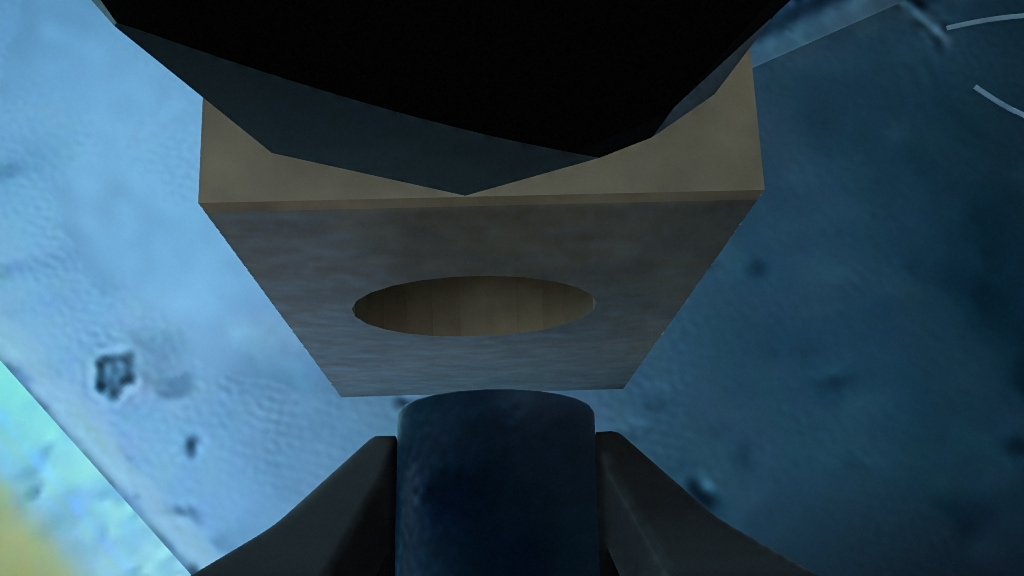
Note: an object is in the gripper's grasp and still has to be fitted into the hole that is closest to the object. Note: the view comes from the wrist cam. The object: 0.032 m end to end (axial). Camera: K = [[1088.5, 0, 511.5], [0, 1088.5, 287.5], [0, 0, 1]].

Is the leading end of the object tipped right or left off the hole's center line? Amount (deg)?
1° right

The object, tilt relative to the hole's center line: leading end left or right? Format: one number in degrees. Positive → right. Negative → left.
+1

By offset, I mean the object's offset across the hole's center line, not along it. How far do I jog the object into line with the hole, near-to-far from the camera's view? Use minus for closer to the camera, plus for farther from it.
-7.7 mm

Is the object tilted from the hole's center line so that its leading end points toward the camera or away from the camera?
away

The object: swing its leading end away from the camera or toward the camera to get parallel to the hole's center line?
toward

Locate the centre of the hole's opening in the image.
[474, 309]

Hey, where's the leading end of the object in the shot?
[496, 411]

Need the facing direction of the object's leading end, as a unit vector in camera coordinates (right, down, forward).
[-0.01, -0.94, 0.33]

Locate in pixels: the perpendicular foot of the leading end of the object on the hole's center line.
[477, 401]

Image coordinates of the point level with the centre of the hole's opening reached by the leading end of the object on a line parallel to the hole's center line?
[493, 324]

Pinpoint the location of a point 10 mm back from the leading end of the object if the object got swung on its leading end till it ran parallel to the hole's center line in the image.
[498, 494]
